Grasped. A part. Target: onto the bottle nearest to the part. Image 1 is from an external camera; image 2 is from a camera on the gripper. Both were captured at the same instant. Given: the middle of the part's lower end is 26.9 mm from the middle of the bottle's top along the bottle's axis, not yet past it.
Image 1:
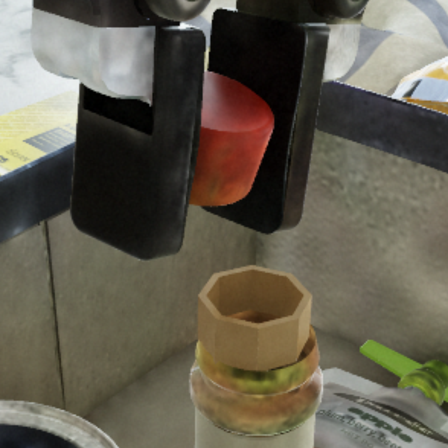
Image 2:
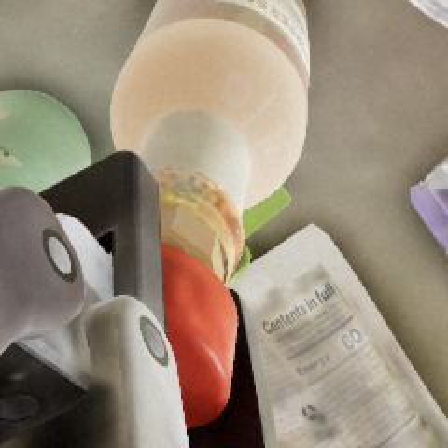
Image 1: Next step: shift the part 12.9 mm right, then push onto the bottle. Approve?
No. Swing the part's rear end 15° left, pivoting on its leading end. Then make that move, and slide it straight on.
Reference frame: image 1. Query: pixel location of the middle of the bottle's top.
[254, 295]
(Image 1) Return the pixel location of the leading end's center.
[186, 167]
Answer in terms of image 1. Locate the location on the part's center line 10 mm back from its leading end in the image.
[201, 116]
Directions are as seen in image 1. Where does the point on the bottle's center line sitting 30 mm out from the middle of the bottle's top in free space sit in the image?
[261, 151]
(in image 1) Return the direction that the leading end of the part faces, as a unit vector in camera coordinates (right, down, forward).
[-0.28, 0.81, 0.52]
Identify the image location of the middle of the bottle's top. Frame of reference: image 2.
[158, 282]
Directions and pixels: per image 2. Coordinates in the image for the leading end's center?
[150, 299]
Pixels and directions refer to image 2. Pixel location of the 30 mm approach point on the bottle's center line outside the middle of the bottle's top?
[128, 385]
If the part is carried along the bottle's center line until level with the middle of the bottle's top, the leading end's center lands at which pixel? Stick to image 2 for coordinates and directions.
[174, 217]
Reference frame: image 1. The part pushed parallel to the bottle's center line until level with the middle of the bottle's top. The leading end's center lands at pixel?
[185, 295]
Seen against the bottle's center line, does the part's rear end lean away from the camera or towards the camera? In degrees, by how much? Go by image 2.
15° away
